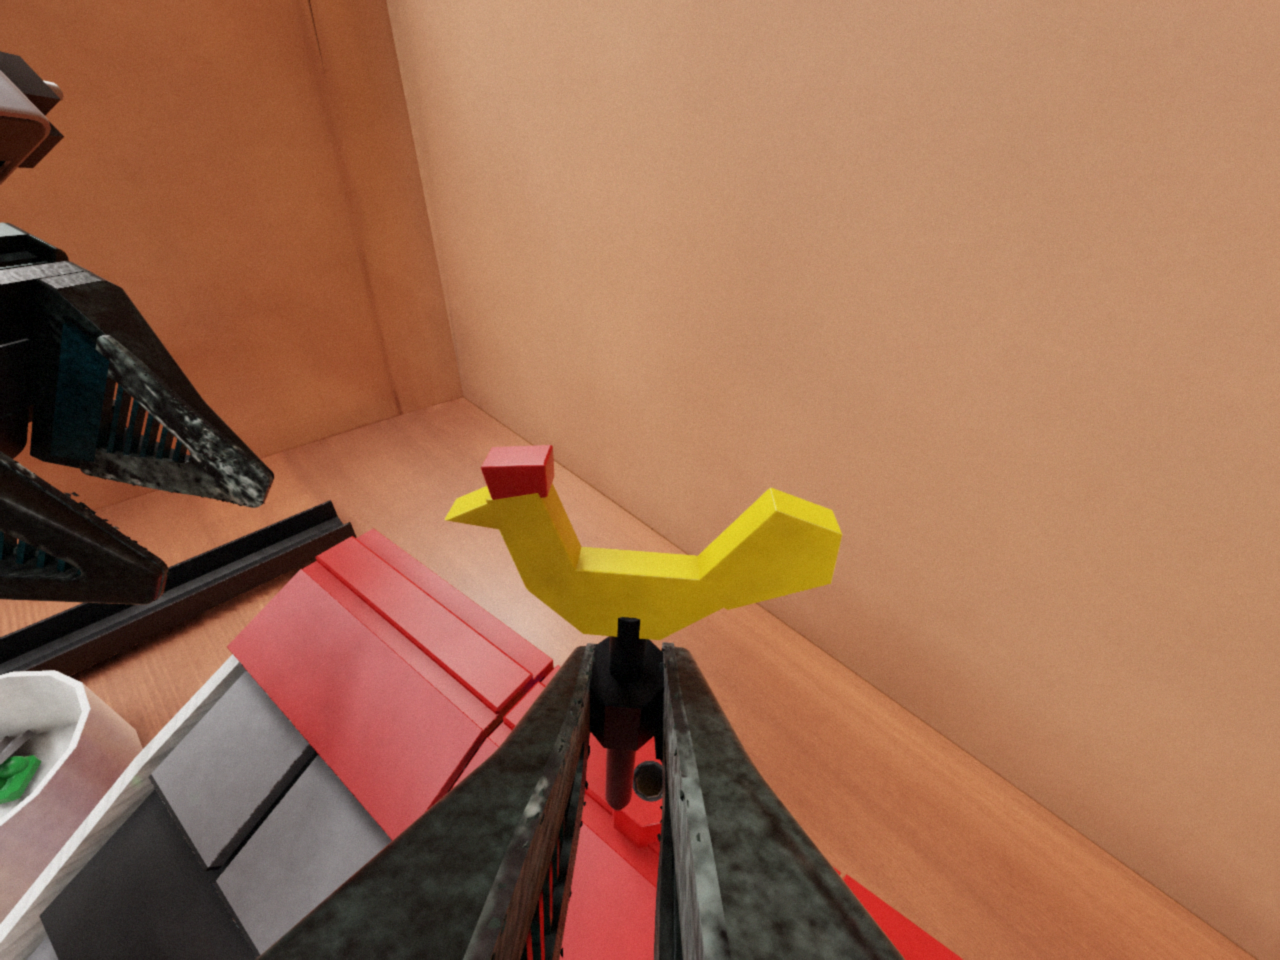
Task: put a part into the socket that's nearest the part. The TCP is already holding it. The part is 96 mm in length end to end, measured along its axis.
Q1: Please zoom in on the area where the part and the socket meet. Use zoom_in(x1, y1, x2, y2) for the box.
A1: zoom_in(420, 620, 760, 960)
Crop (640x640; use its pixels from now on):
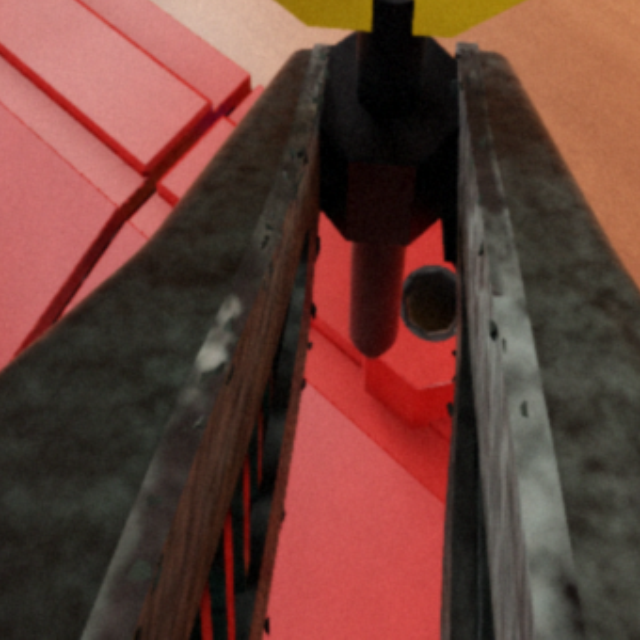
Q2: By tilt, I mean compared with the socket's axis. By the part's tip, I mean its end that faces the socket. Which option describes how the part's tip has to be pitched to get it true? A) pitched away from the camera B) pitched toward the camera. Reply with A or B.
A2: A
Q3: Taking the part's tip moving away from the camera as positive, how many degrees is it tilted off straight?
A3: -2°
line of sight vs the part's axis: 21°
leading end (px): (372, 349)
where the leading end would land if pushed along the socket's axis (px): (367, 423)
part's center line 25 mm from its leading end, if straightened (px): (377, 255)
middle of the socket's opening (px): (433, 302)
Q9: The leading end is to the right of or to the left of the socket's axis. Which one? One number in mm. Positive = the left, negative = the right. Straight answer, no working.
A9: 7.6
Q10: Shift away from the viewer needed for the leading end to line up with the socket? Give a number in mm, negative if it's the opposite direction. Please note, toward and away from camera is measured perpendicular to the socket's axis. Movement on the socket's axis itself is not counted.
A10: 16.9
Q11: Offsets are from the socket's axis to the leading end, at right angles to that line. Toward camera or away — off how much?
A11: 16.9 mm toward the camera.
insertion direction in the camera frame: [-0.05, 0.80, 0.60]
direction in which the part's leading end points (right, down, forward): [-0.05, 0.81, 0.58]
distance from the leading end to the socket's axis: 18.5 mm
